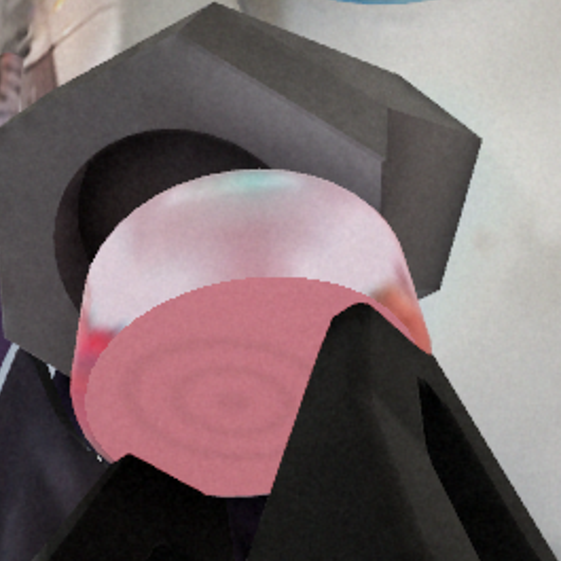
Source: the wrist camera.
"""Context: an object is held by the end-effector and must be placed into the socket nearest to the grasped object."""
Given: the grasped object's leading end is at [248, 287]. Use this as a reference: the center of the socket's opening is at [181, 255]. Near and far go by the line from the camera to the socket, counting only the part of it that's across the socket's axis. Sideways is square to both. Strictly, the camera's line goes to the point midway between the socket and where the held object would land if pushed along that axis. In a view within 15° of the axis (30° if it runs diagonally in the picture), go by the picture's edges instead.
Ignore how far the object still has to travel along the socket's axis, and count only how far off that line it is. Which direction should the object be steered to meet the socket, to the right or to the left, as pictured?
It should be steered to the left.
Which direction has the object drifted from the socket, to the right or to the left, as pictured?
It has drifted to the right.
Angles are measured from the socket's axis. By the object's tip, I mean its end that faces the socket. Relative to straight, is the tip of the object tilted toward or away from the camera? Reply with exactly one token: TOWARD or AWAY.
TOWARD
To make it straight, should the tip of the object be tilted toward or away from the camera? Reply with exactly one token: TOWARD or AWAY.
AWAY
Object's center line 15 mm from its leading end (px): [255, 376]
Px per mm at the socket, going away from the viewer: 4.9
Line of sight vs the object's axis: 48°
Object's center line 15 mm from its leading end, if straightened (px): [226, 351]
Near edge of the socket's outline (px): [229, 141]
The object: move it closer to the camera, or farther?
Farther
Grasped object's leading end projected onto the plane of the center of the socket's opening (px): [269, 226]
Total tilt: 21°
